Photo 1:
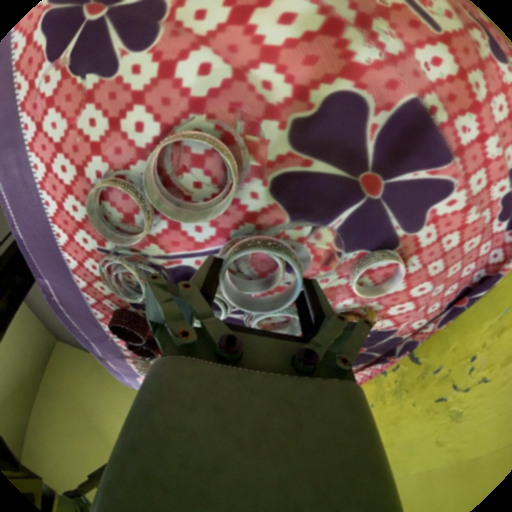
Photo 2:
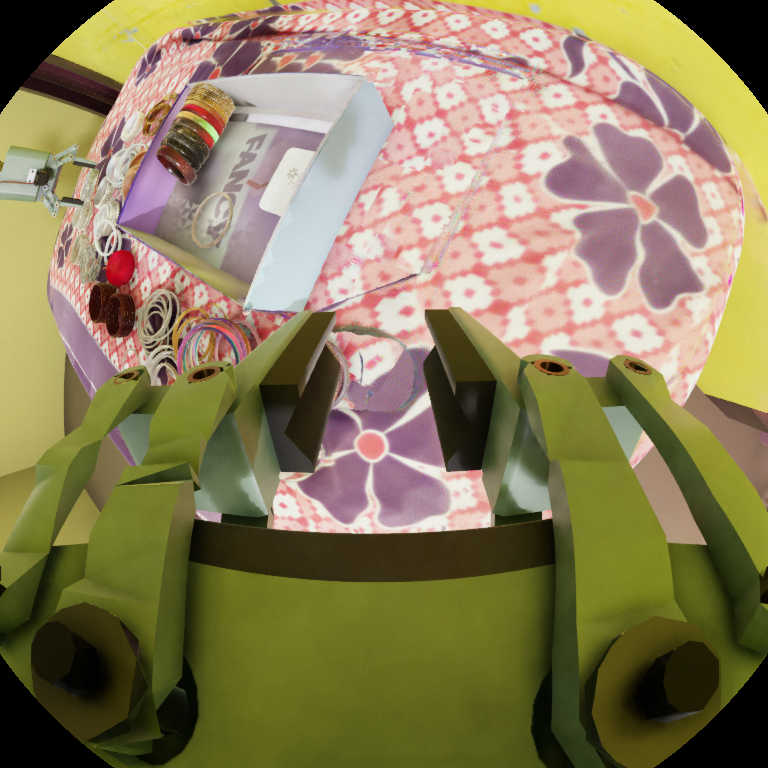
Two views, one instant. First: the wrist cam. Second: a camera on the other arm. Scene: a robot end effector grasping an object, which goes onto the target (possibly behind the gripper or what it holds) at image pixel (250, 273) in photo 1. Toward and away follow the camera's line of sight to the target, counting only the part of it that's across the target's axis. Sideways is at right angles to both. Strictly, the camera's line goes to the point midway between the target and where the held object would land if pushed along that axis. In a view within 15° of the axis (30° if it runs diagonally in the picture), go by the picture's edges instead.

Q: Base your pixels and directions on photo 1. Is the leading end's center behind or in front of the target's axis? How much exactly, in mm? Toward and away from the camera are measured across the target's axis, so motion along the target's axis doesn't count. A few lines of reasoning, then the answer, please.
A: Photo 1: leading end at (261, 270), target at (250, 273)
Photo 2: leading end at (93, 185), target at (100, 191)
Let g be the gap along the axis, d the offset away from photo 1's camera, and s the offset to the right in photo 1
s ≈ 9.6 mm
In photo 1 it looks -2.8 mm out along the axis: 0.73 g + 0.68 d - 0.02 s = -2.8
In photo 2 it looks 19.9 mm out along the axis: 0.95 g - 0.32 d + 0.04 s = 19.9
Solving: g = 14.1 mm, d = -19.0 mm
=> In front, 19.0 mm
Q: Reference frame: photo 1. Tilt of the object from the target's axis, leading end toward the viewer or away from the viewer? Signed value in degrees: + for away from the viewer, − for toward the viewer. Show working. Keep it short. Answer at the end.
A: Leading end at (261, 270)
10 mm back along its center line: (260, 277)
If it were straight, that would be at (261, 279)
The difference has a component of 1.7 px toward the viewer
At about 0.84 px/mm, that's 1.7 / 0.84 = 2.0 mm
Its rear end leans asin(2.0 / 10) = 12° that way, so its leading end points away from the viewer
=> 12
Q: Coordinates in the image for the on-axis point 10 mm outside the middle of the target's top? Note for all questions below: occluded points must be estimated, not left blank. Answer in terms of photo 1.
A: (249, 281)
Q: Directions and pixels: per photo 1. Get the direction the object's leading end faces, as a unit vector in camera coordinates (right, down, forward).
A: [0.05, -0.51, 0.86]
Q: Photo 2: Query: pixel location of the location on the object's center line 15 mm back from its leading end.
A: (86, 184)
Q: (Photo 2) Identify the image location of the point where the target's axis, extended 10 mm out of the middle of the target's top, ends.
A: (96, 190)
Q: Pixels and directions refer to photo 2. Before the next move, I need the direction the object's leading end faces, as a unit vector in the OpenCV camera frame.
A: [0.48, -0.09, 0.87]
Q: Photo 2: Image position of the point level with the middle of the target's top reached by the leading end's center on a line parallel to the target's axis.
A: (99, 187)
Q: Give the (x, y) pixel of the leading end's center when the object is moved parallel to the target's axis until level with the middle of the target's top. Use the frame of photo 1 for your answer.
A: (261, 259)
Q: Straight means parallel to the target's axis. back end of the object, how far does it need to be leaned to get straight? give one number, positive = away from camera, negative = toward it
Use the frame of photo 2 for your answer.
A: -12°
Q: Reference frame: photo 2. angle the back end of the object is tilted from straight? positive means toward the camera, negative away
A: -12°
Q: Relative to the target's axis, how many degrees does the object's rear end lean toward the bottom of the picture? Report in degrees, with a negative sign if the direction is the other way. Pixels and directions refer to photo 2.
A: 3
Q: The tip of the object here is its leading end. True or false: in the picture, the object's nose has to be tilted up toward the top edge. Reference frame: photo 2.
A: False
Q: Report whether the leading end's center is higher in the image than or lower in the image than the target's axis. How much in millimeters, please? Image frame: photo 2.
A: Higher, 7.1 mm
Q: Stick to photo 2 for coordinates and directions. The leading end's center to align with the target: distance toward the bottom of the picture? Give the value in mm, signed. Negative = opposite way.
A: 7.1
